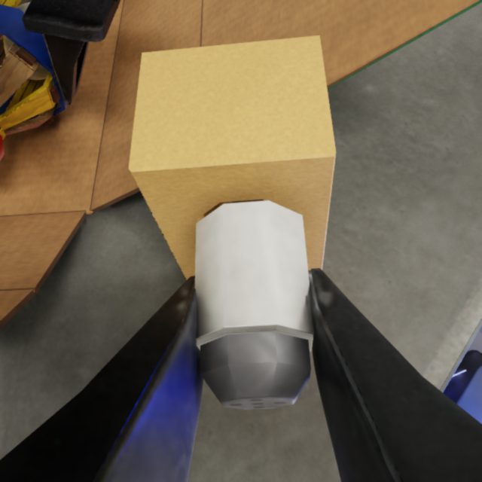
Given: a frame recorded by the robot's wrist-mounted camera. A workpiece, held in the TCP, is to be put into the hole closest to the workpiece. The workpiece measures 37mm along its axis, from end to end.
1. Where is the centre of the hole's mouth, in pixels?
(245, 225)
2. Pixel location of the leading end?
(250, 227)
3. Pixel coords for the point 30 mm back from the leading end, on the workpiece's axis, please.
(256, 365)
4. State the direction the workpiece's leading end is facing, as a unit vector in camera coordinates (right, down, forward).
[-0.03, -0.88, 0.47]
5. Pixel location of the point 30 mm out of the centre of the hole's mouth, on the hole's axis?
(248, 344)
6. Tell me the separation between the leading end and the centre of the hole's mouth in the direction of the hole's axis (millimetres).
7.4 mm
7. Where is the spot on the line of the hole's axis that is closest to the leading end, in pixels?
(246, 252)
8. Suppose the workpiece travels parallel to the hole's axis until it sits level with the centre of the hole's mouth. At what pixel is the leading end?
(249, 199)
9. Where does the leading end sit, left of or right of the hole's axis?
Right
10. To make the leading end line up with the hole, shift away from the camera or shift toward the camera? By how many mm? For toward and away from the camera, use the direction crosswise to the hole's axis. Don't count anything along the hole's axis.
Away, 12.1 mm
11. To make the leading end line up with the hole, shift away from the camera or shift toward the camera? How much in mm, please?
Away, 12.1 mm
